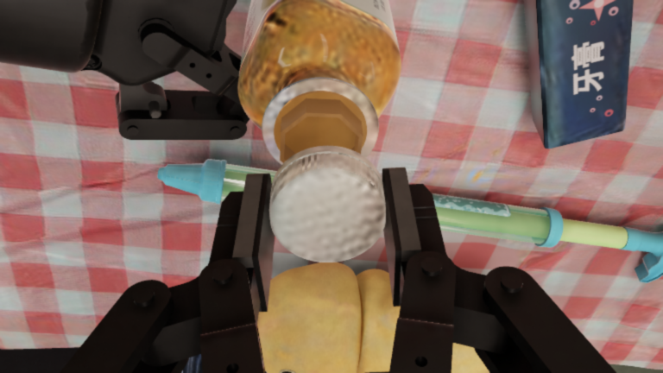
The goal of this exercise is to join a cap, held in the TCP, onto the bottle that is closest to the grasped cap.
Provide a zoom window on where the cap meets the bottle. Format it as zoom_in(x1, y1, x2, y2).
zoom_in(210, 70, 410, 270)
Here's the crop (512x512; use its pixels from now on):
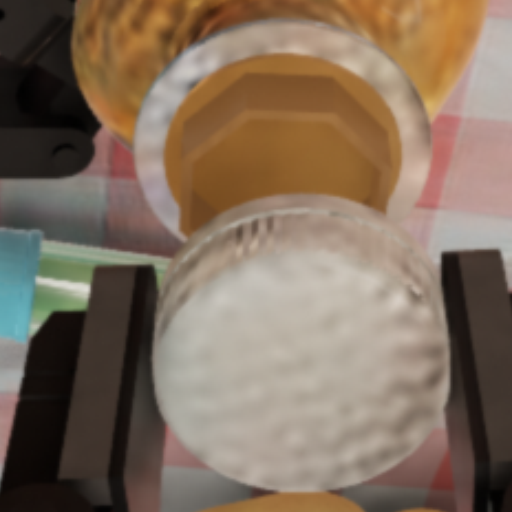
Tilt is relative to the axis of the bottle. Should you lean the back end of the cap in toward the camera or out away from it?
away
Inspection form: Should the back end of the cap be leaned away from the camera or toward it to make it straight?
The back end should be leaned 5° away from the camera.
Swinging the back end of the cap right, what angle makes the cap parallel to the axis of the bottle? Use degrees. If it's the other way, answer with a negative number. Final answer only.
1
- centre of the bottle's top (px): (284, 200)
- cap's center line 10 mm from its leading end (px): (301, 365)
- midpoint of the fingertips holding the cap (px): (301, 347)
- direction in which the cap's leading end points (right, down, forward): [-0.01, -0.56, 0.83]
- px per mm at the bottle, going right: 7.4
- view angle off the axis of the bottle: 35 degrees
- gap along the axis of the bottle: 24.3 mm
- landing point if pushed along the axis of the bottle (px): (296, 203)
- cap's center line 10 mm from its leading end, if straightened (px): (303, 371)
